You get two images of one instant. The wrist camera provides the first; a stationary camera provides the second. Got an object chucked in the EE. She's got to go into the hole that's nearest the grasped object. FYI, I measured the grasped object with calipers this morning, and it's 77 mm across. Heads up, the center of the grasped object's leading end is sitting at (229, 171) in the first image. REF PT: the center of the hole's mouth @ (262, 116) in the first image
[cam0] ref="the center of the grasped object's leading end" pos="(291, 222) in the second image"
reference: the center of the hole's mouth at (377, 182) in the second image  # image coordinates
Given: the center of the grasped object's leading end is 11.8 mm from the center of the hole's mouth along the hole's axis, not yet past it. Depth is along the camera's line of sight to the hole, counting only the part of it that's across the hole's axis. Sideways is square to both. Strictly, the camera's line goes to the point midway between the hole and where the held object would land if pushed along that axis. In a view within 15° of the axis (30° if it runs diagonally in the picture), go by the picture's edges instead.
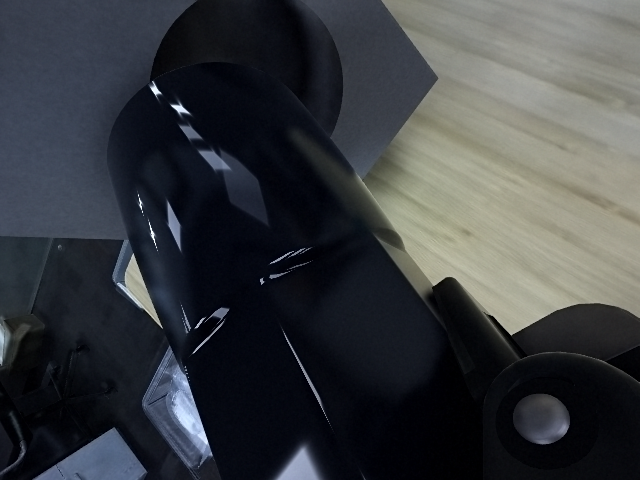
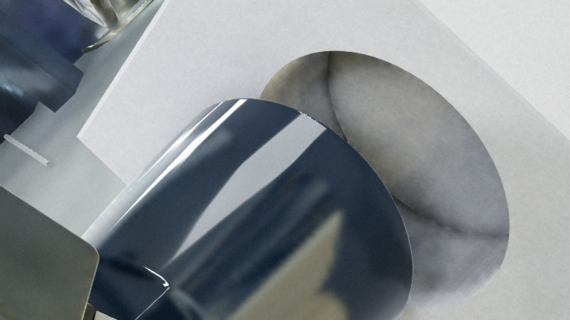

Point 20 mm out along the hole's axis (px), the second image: (337, 222)
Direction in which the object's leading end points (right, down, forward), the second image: [0.55, -0.50, 0.67]
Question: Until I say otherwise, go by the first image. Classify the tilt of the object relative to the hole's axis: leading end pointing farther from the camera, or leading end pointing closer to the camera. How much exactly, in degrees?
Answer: Farther, 1°
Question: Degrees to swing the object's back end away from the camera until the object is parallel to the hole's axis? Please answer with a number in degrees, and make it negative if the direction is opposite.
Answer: 1
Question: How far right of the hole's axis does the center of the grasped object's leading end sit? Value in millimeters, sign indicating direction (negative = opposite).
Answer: -23.7
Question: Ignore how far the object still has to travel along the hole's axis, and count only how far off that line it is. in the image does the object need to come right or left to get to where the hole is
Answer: right
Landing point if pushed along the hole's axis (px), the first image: (220, 155)
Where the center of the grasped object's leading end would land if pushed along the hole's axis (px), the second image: (315, 199)
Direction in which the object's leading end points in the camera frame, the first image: [-0.49, -0.70, 0.51]
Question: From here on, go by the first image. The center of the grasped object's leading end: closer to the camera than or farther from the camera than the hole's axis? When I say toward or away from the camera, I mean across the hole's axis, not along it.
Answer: Farther
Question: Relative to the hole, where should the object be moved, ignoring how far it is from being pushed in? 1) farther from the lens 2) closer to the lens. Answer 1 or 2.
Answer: 2
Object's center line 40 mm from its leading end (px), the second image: (205, 302)
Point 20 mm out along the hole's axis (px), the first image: (282, 141)
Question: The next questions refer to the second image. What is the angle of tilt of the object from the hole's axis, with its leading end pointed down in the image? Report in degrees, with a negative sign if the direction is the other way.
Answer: 1
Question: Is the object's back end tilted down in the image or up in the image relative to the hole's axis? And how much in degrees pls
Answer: Up, 1°
